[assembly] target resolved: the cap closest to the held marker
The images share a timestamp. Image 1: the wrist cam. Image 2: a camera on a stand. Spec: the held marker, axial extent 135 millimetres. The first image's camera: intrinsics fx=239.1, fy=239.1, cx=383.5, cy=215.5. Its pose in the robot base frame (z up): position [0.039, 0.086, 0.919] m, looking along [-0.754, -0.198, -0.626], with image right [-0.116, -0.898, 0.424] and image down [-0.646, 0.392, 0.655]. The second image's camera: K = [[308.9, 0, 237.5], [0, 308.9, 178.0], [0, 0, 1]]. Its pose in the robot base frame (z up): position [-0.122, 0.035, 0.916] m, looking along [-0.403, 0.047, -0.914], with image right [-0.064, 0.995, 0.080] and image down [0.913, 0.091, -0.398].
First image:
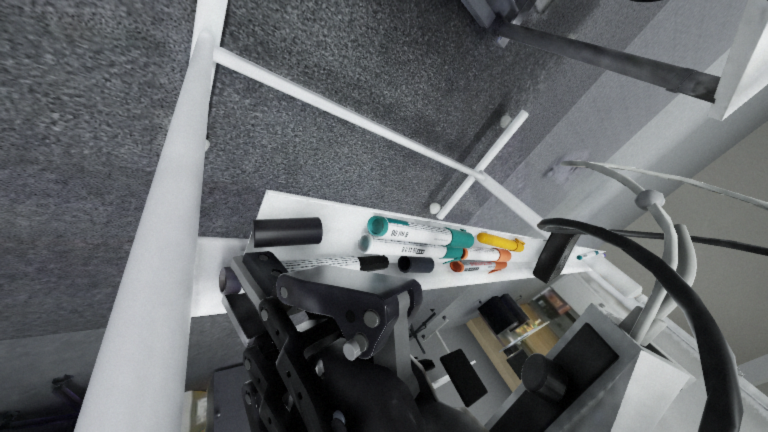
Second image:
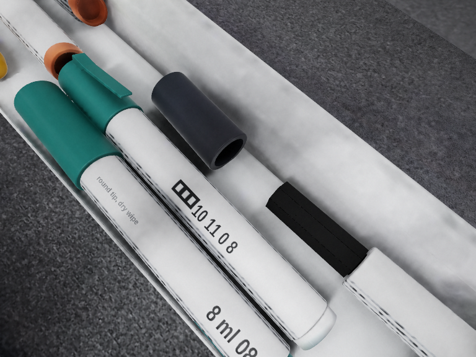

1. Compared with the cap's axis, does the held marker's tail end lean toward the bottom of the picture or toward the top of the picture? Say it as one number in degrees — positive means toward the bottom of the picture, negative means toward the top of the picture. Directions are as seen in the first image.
6.9

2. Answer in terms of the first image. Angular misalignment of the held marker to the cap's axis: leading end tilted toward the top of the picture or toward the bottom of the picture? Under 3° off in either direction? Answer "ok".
up

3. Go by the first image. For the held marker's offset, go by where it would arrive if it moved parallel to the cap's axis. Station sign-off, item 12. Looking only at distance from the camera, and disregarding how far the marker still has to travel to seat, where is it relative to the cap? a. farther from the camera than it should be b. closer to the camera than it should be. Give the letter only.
a

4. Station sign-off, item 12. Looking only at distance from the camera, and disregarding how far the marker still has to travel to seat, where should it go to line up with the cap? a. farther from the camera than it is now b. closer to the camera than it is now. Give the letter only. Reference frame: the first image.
b

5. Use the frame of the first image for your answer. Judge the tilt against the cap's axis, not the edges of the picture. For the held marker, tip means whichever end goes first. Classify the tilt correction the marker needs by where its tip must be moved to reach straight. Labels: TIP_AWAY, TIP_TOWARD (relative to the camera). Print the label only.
TIP_TOWARD
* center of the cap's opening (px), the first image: (404,263)
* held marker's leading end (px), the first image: (383,262)
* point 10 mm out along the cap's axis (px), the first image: (398,262)
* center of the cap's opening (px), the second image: (228,152)
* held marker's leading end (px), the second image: (277,194)
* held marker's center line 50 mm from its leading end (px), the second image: (385,289)
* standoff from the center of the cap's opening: 25 mm
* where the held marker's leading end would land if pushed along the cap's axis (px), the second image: (235,150)
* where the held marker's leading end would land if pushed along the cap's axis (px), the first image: (401,263)

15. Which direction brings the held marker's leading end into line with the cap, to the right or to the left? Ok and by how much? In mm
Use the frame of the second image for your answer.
left, 3 mm
